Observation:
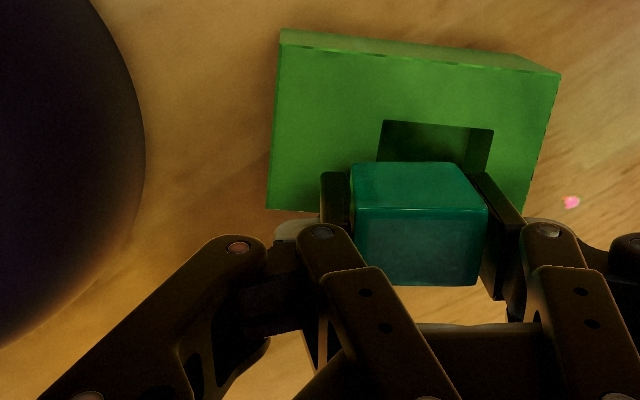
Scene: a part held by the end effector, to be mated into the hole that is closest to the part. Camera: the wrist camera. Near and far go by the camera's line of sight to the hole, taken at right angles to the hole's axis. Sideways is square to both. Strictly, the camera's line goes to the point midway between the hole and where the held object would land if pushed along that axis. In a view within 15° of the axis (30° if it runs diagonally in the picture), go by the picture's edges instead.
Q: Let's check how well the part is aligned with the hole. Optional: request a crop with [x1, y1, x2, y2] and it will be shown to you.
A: [230, 0, 560, 330]
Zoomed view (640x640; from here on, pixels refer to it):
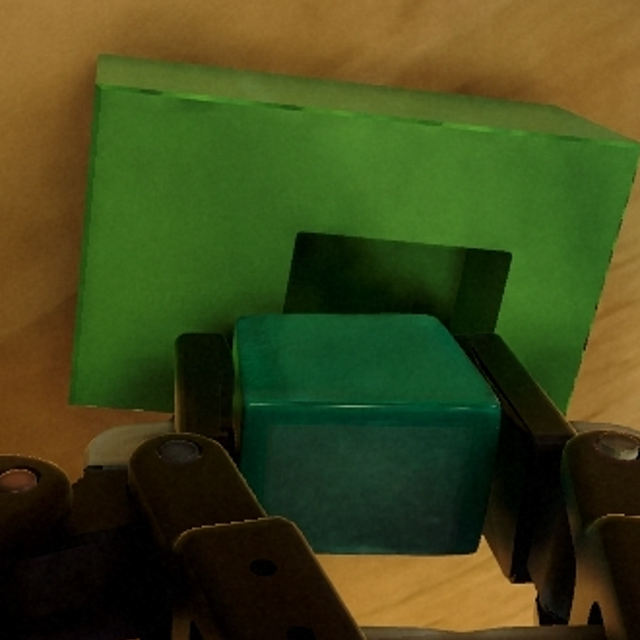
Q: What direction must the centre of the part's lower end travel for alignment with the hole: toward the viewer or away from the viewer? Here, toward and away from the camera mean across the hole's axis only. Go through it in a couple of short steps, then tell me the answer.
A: Leading end at [330, 384], hole at [389, 321]
Gap along the axis ≈ 2.6 mm
Pushed straight in, it lands at [327, 377]
Its miss has a component of 19.7 px away from the viewer
Scale that way ≈ 5.58 px/mm
Offset = 19.7 / 5.58 = 3.5 mm
So: Toward
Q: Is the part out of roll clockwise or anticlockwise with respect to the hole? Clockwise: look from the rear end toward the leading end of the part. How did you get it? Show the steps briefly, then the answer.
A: Across its leading end, its midline runs from [229, 383] to [432, 385]
Matched to the hole, that would run from [230, 373] to [430, 394]
So it's rolled about 6° anticlockwise
So: Anticlockwise
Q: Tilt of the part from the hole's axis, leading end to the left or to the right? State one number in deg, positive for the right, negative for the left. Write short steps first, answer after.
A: Leading end at [330, 384]
30 mm back along its center line: [360, 473]
If it were straight, that would be at [371, 473]
The difference has a component of 10.0 px to the left
At about 7.39 px/mm, that's 10.0 / 7.39 = 1.4 mm
Its rear end leans asin(1.4 / 30) = 3° that way, so its leading end points to the right
So: 3
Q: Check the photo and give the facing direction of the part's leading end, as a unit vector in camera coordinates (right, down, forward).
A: [0.00, -0.41, 0.91]
